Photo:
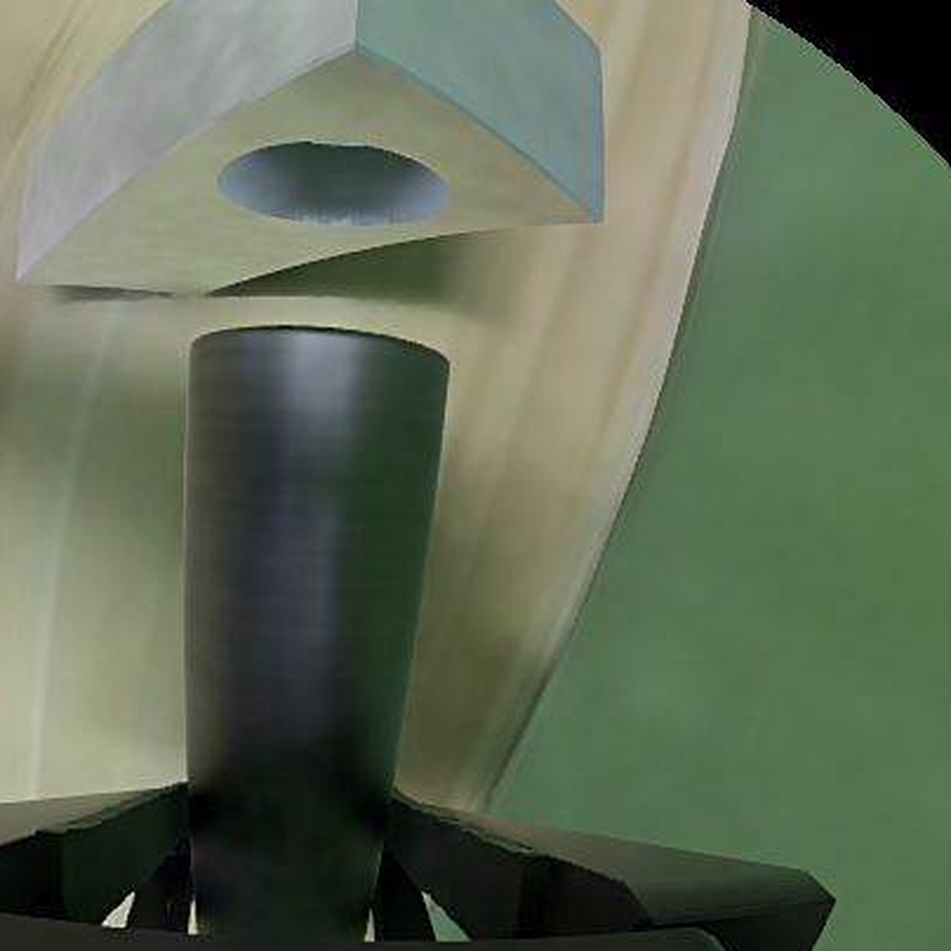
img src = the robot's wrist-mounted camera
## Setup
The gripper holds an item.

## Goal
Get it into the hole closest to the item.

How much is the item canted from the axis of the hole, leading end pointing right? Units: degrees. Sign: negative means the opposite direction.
0
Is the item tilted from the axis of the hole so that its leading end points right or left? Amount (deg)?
0°
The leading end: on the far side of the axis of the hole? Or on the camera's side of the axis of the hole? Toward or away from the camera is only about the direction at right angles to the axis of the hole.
camera's side
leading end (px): (320, 347)
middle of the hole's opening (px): (333, 189)
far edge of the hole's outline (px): (330, 224)
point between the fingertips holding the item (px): (284, 820)
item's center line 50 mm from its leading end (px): (294, 707)
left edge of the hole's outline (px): (218, 187)
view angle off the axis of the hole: 66°
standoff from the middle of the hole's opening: 28 mm
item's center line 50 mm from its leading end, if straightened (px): (295, 708)
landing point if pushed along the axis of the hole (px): (335, 158)
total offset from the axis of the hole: 11 mm
